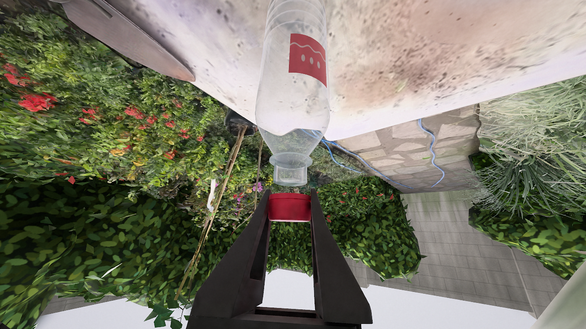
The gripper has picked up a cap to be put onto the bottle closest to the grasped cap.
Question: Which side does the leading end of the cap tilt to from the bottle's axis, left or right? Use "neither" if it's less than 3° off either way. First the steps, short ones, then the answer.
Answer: Leading end at (290, 196)
10 mm back along its center line: (289, 210)
If it were straight, that would be at (289, 209)
The difference has a component of 0.1 px right
At about 1.34 px/mm, that's 0.1 / 1.34 = 0.1 mm
Its rear end leans asin(0.1 / 10) = 1° that way, so its leading end points left
Answer: neither
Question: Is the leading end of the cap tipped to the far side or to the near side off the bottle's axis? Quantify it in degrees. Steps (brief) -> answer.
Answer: If it were straight, the cap would be seen about 80° from end-on
It's seen about 81° from end-on
Its rear end leans 81 - 80 = 1° to the far side, so its leading end points to the near side
Answer: Near side, 1°
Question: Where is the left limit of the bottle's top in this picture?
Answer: (272, 181)
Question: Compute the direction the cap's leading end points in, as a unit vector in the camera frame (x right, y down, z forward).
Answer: [0.03, -0.94, 0.33]
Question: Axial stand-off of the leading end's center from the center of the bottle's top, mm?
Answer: 8.8 mm
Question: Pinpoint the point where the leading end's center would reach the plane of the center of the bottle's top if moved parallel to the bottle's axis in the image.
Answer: (290, 185)
